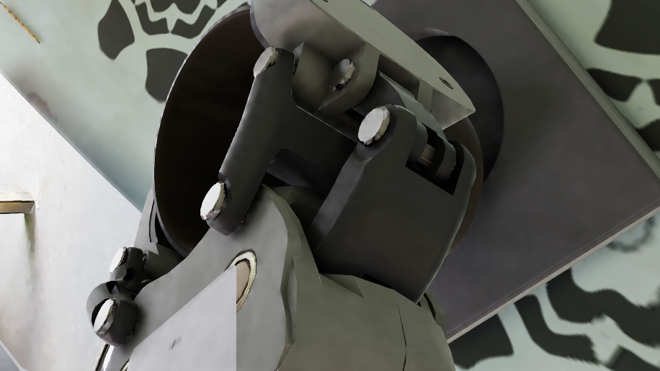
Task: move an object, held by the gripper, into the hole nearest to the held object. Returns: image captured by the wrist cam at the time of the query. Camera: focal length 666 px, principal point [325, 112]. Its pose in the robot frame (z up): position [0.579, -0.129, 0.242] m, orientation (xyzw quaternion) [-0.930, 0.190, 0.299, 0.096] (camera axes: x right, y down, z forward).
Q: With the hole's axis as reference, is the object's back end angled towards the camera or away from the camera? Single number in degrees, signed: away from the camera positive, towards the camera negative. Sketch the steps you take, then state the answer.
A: Leading end at [408, 181]
50 mm back along its center line: [303, 151]
If it were straight, that would be at [323, 184]
The difference has a component of 25.8 px away from the camera
At about 2.68 px/mm, that's 25.8 / 2.68 = 9.6 mm
Its back end leans asin(9.6 / 50) = 11° that way, so its leading end points towards the camera
Answer: 11
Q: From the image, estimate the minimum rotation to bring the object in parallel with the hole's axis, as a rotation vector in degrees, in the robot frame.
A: [14, 6, 0]
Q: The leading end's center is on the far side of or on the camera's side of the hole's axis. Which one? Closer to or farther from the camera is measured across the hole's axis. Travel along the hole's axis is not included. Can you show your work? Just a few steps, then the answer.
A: Leading end at [408, 181], hole at [412, 122]
Gap along the axis ≈ 9.2 mm
Pushed straight in, it lands at [421, 180]
Its miss has a component of 10.3 px towards the camera
Scale that way ≈ 2.43 px/mm
Offset = 10.3 / 2.43 = 4.2 mm
Answer: Camera's side
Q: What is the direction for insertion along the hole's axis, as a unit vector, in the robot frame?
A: [0.00, 0.00, -1.00]
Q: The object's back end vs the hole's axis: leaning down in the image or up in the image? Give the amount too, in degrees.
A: 11° up
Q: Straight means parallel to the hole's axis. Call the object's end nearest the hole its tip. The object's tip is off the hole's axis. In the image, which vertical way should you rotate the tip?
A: Up
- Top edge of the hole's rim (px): [415, 28]
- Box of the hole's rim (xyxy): [335, 28, 503, 217]
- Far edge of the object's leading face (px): [345, 179]
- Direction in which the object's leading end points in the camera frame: [0.72, 0.25, 0.65]
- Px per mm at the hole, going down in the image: 2.7
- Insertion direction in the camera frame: [0.59, 0.07, 0.80]
